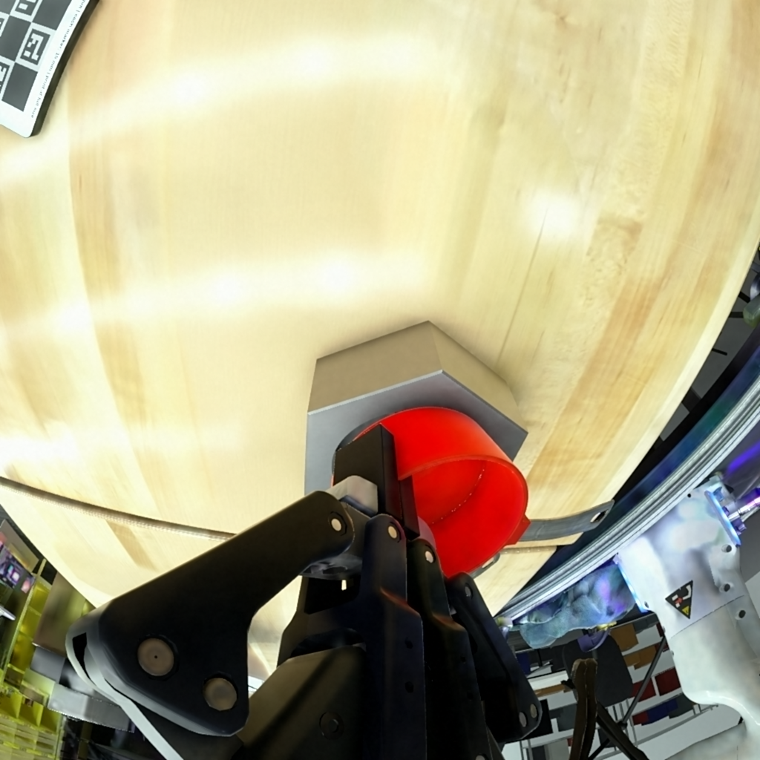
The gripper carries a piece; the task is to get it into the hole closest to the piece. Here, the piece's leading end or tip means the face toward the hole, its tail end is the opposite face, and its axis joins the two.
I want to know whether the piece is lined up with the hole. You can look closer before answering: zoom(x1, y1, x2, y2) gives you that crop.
zoom(260, 300, 580, 620)
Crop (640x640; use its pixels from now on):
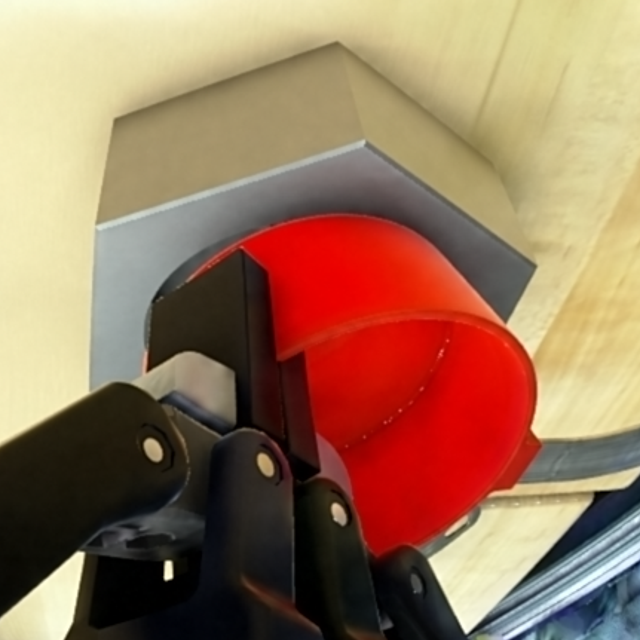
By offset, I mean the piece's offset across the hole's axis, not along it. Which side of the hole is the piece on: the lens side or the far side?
the lens side
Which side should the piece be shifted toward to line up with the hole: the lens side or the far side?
the far side
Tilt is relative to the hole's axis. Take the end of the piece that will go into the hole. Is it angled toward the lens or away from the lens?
Away from the lens
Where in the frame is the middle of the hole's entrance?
(303, 339)
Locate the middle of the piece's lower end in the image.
(305, 351)
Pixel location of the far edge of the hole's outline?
(312, 426)
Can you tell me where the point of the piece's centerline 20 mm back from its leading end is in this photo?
(336, 415)
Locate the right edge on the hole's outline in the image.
(459, 318)
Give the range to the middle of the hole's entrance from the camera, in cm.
18.1 cm
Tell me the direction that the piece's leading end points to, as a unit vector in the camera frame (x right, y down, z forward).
[-0.24, -0.44, 0.86]
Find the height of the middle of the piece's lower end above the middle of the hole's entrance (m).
0.009
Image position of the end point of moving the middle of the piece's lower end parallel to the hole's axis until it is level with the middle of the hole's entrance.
(302, 319)
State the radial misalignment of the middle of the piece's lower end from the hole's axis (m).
0.007
